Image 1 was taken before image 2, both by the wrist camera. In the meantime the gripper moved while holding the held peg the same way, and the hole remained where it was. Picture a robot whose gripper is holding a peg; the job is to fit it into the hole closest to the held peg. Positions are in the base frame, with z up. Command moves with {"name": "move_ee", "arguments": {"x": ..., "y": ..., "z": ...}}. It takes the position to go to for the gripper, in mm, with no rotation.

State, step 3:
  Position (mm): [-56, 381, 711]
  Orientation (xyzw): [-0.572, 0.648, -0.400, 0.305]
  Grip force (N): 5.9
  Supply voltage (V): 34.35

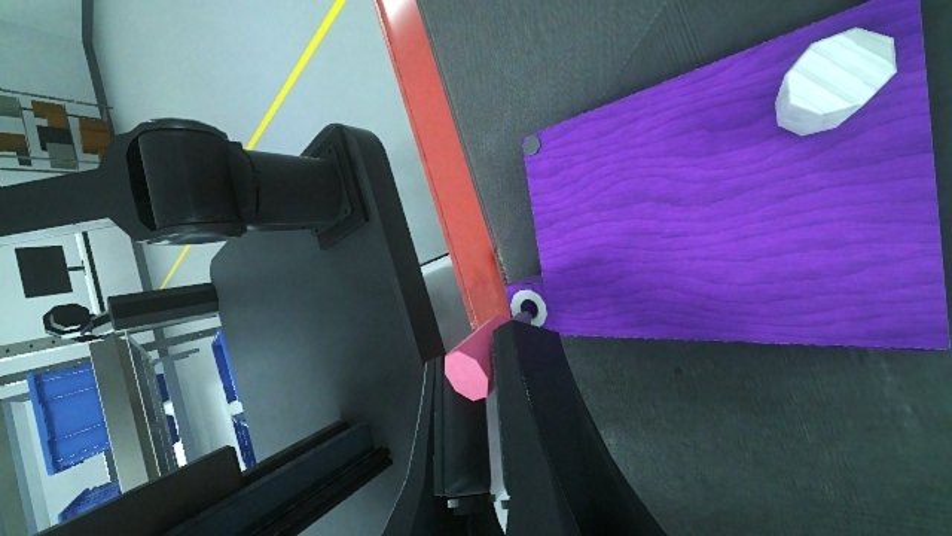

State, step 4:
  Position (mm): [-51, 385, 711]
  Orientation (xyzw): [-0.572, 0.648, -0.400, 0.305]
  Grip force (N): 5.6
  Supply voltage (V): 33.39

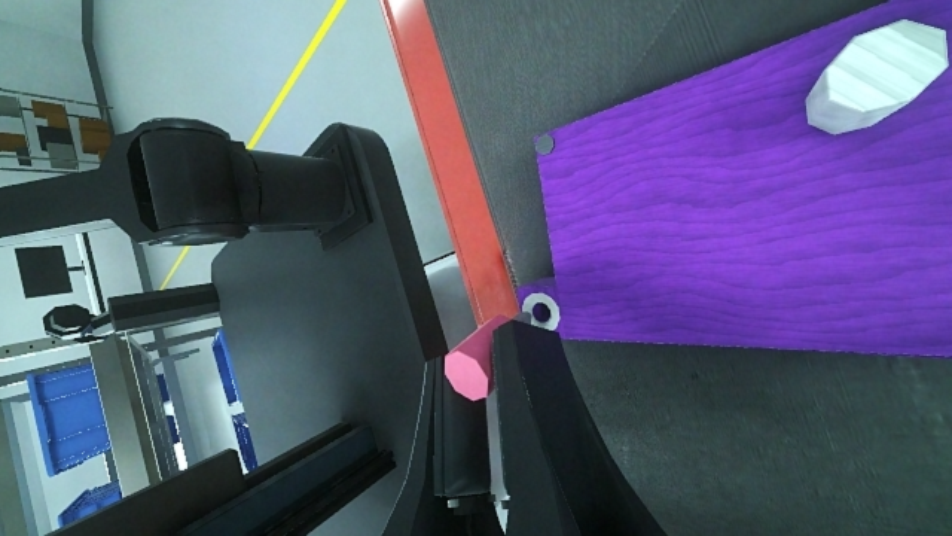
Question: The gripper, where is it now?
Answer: [-51, 385, 711]

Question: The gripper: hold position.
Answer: {"name": "move_ee", "arguments": {"x": -51, "y": 385, "z": 711}}
